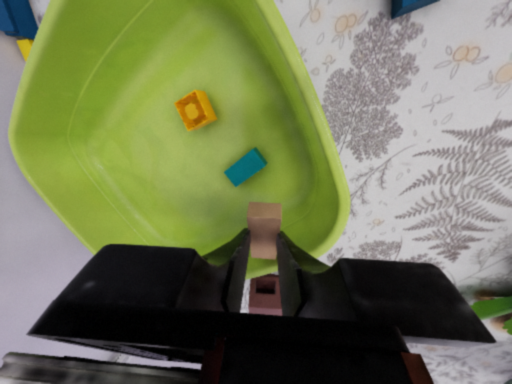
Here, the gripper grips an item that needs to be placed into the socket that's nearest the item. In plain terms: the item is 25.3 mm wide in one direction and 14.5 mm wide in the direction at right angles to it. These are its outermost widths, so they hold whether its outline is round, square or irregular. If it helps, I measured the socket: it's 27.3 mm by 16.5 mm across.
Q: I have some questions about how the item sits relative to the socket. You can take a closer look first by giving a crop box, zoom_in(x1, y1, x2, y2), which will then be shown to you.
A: zoom_in(170, 170, 340, 340)
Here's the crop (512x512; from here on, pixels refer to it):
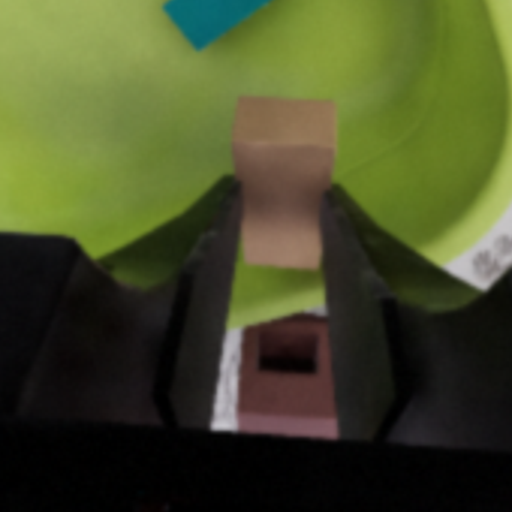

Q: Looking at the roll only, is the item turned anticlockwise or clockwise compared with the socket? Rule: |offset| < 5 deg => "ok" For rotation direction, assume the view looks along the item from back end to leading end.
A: ok

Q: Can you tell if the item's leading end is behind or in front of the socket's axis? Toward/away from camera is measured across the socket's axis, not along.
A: Behind

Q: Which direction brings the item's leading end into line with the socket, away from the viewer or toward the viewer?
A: Toward

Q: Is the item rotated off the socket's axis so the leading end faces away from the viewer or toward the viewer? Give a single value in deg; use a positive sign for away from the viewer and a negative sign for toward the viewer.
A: 7

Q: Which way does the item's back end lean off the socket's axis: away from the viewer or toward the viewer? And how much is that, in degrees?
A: 7 deg toward

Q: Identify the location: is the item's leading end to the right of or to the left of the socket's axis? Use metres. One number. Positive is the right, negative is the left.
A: -0.0031

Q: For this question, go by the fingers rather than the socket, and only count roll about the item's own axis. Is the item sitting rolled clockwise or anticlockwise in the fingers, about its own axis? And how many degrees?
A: 2 deg clockwise

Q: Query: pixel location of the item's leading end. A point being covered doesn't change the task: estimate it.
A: x=282, y=247

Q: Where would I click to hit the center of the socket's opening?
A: x=287, y=351

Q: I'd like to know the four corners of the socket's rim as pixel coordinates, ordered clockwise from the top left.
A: x=257, y=330, x=318, y=334, x=319, y=374, x=254, y=370

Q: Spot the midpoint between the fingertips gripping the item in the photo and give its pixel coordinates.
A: x=283, y=169

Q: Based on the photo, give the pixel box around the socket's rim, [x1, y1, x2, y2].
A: [254, 330, 319, 374]

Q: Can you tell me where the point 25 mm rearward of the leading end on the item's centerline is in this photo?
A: x=283, y=214

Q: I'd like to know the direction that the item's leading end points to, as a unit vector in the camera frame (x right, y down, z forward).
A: [0.03, 0.67, 0.74]

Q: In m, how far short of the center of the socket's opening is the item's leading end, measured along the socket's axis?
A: Unclear at this size: roughly 0.0660 to 0.0930 m. A closer look would help.

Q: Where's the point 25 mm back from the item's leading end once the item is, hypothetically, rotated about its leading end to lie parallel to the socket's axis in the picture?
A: x=283, y=205

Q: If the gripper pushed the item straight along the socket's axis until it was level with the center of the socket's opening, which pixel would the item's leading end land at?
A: x=280, y=338
